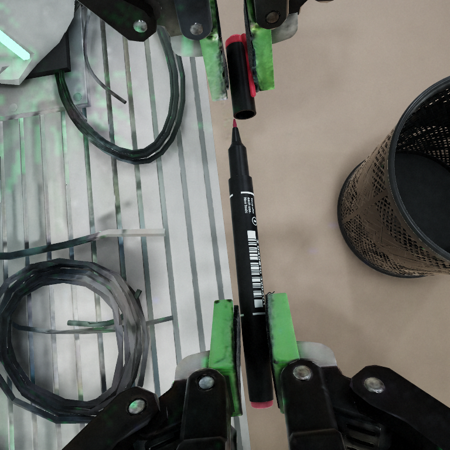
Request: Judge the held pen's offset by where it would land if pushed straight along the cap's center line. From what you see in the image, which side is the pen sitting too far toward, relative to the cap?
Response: The left

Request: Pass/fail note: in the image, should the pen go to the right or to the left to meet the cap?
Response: To the right

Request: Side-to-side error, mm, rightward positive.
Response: -5.2 mm

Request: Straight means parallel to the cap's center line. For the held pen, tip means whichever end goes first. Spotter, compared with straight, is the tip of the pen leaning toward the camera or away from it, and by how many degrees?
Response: Away from the camera, 8°

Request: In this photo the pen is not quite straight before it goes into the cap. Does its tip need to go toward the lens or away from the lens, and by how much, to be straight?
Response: Toward the lens, 8°

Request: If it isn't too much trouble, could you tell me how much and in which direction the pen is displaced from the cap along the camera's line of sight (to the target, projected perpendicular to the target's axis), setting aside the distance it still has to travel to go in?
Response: 2.2 mm away from the camera
